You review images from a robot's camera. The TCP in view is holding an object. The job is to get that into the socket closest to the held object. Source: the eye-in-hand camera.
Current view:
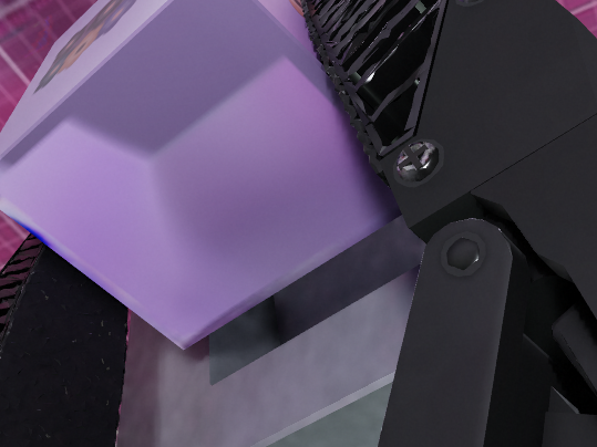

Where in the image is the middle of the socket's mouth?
(309, 192)
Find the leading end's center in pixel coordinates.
(288, 178)
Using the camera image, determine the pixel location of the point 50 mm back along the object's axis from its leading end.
(143, 47)
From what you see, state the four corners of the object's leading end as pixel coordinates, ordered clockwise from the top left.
(197, 172), (369, 40), (447, 189), (186, 354)
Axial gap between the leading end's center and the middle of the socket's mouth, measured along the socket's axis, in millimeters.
7.1 mm
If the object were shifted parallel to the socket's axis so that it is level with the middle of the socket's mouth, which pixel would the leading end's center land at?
(307, 193)
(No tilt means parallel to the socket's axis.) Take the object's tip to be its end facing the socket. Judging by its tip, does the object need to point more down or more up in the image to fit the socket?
up
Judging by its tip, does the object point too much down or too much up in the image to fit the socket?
down
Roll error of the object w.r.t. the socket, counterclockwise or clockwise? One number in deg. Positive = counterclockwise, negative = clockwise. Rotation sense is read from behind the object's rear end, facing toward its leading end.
1
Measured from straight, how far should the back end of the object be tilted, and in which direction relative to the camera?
4°, toward the camera
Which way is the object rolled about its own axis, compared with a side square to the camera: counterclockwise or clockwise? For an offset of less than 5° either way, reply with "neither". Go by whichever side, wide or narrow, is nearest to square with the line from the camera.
Clockwise
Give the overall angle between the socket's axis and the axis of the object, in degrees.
4°
